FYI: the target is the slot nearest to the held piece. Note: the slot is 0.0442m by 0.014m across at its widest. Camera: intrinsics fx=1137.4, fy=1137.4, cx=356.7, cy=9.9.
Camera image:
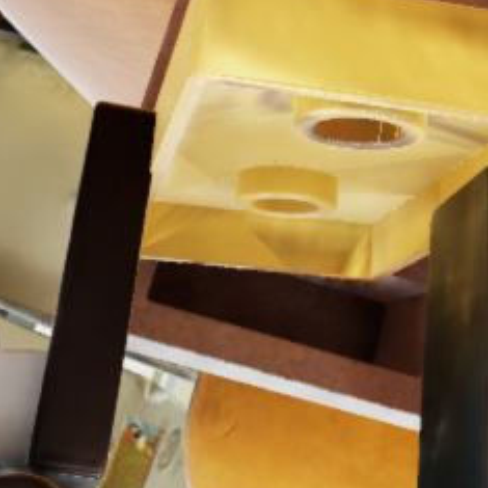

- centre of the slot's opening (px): (298, 294)
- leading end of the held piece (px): (253, 237)
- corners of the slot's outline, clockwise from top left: (174, 209), (440, 289), (420, 378), (145, 300)
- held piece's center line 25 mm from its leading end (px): (285, 204)
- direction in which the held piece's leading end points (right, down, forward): [-0.25, 0.36, 0.90]
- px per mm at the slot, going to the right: 6.4
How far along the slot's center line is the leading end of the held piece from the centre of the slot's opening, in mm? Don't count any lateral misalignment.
Unclear from nearly end-on: roughly 0 to 9 mm. A side view would help.
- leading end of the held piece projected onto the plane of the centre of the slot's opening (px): (250, 240)
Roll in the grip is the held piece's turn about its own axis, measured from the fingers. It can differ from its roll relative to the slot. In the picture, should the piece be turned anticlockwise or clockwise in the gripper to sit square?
clockwise
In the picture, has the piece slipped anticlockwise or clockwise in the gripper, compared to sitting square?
anticlockwise
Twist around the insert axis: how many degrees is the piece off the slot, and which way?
10°, counterclockwise
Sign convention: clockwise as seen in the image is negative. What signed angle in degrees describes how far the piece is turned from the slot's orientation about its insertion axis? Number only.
10
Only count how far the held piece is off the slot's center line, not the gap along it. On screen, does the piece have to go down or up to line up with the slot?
Down
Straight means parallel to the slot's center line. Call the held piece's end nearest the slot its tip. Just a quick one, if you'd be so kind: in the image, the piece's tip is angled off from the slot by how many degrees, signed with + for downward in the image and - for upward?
+3°
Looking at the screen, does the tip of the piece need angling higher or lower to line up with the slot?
Higher
